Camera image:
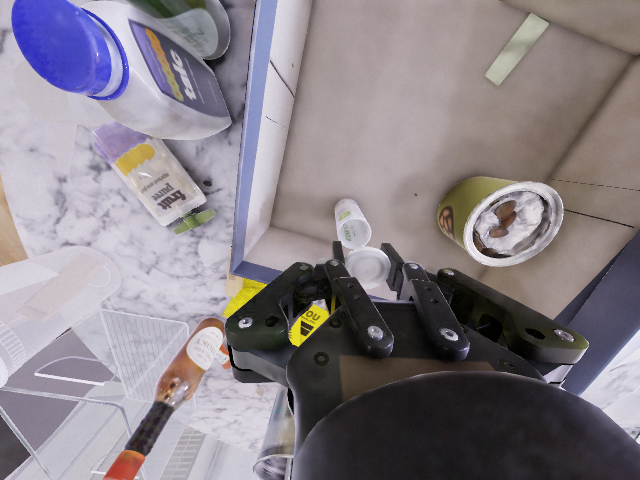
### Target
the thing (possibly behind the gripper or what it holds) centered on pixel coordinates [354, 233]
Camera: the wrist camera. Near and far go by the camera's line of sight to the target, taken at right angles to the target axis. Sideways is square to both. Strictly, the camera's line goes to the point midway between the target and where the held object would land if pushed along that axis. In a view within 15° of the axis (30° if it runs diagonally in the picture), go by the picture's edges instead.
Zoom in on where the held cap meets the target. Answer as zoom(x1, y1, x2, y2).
zoom(290, 180, 400, 290)
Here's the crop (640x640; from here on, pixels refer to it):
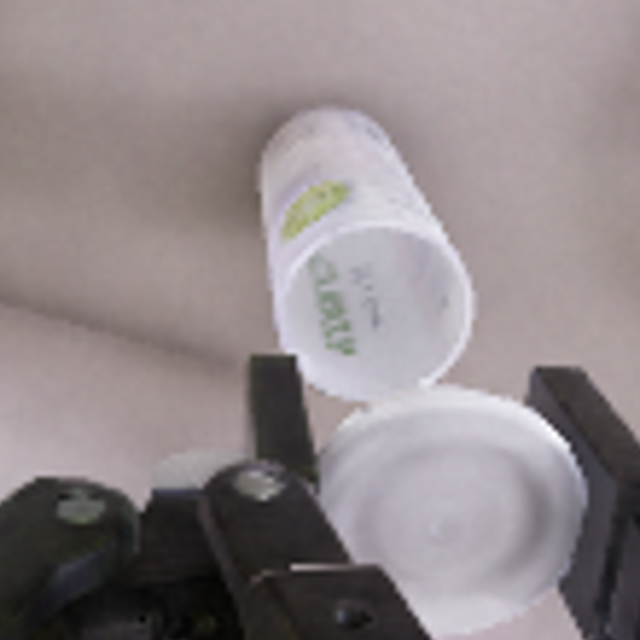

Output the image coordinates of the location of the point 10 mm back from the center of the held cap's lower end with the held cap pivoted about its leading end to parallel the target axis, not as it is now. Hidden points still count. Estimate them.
(440, 518)

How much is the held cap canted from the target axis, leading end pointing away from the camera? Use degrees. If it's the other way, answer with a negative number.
-4.4

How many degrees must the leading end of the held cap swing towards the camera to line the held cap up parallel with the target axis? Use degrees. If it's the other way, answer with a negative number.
-4.4

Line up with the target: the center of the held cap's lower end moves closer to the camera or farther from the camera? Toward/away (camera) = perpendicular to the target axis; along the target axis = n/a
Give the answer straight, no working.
Closer

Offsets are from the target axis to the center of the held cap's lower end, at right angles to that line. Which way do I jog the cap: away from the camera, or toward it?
toward

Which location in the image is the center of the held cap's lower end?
(426, 477)

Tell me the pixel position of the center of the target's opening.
(374, 314)

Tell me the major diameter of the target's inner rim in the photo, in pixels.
187 px

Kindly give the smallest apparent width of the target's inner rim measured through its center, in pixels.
167 px

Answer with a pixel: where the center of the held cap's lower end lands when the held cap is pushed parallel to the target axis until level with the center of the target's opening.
(390, 368)

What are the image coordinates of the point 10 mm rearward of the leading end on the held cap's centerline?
(440, 523)
